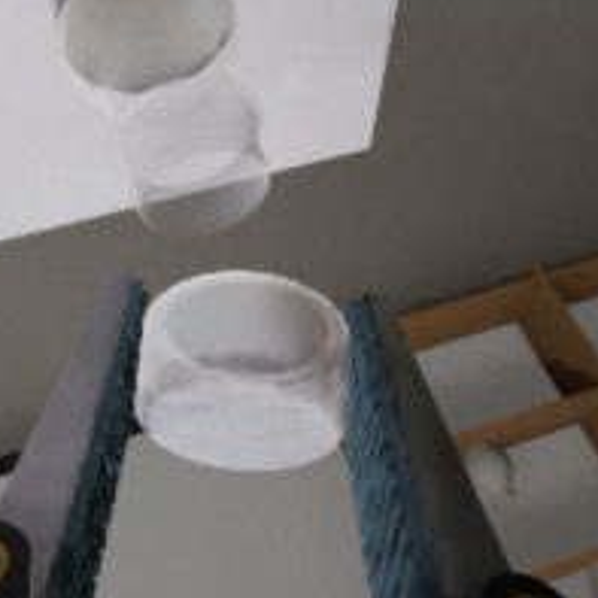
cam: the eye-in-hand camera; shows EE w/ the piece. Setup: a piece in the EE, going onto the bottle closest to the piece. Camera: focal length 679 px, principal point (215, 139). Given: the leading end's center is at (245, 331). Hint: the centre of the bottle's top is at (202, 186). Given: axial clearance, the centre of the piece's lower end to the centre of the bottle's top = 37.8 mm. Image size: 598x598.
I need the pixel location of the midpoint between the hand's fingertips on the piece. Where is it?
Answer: (244, 333)

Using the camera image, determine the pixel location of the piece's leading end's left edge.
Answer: (148, 336)

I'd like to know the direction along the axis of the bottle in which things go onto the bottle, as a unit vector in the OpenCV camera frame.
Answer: [-0.27, -0.72, 0.64]

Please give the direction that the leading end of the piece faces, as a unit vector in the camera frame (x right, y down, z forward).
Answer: [0.09, -0.66, 0.75]

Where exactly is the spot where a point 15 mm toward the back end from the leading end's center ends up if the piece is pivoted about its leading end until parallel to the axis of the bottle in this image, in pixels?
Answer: (268, 401)

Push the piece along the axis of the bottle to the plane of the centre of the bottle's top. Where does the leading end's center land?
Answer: (199, 191)

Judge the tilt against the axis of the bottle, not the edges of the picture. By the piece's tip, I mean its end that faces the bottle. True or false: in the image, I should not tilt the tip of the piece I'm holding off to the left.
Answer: False

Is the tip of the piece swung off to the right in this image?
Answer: Yes.

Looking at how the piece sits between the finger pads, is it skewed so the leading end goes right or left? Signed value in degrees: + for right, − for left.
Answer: +1

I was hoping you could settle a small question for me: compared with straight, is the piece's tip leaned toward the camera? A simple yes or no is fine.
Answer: No

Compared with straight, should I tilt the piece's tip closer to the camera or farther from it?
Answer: Closer to the camera.

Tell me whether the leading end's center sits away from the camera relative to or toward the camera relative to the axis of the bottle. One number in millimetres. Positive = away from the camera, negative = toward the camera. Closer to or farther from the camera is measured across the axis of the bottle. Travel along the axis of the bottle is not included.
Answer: +1
